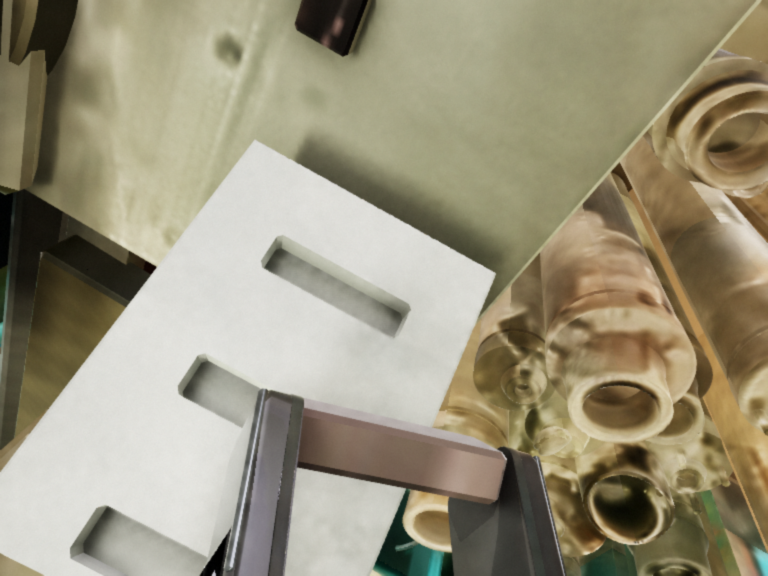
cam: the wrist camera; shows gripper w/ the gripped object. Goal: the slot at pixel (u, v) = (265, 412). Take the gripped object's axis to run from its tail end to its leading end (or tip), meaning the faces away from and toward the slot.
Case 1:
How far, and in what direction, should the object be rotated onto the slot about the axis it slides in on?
15 degrees clockwise
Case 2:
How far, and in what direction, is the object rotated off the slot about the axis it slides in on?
15 degrees counterclockwise
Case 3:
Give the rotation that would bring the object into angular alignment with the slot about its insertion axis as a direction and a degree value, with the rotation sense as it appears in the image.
clockwise 15 deg
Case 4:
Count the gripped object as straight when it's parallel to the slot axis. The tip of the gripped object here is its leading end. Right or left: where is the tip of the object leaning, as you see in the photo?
left
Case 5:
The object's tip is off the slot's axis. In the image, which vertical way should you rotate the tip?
Down
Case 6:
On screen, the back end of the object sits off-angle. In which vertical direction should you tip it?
Up
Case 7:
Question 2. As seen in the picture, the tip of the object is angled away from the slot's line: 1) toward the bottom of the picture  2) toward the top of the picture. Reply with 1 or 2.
2
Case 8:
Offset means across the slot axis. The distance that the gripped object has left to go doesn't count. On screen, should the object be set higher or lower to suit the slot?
higher
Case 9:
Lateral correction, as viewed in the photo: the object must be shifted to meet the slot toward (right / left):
Left
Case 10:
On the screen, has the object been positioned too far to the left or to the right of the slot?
It has been positioned too far to the right.
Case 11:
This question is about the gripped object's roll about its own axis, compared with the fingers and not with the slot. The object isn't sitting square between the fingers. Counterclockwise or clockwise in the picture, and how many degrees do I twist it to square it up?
Clockwise, 2°
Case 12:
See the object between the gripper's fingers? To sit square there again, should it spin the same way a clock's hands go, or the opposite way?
It should spin the same way as a clock's hands, by 2°.
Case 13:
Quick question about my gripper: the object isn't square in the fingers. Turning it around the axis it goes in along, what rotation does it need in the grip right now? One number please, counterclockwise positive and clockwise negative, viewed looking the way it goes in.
-2°
